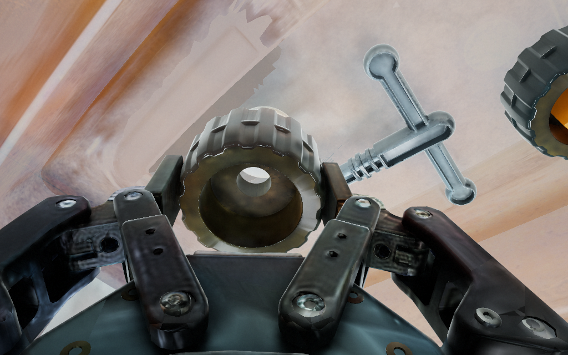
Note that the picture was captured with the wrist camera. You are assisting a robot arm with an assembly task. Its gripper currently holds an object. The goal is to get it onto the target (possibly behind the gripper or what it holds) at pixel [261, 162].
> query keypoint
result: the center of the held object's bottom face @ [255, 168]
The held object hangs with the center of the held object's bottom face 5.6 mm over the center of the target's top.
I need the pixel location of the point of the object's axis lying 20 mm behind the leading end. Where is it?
[252, 192]

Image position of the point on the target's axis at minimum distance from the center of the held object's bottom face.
[261, 169]

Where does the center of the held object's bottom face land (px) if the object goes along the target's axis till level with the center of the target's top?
[256, 161]

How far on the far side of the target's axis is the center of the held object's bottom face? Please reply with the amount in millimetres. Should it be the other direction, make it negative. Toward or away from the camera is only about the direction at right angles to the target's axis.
-0.1

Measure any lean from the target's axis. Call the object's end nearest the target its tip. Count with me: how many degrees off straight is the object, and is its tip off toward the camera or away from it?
6 degrees, away from the camera.

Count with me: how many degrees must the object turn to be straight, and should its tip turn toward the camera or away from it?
6 degrees, toward the camera.
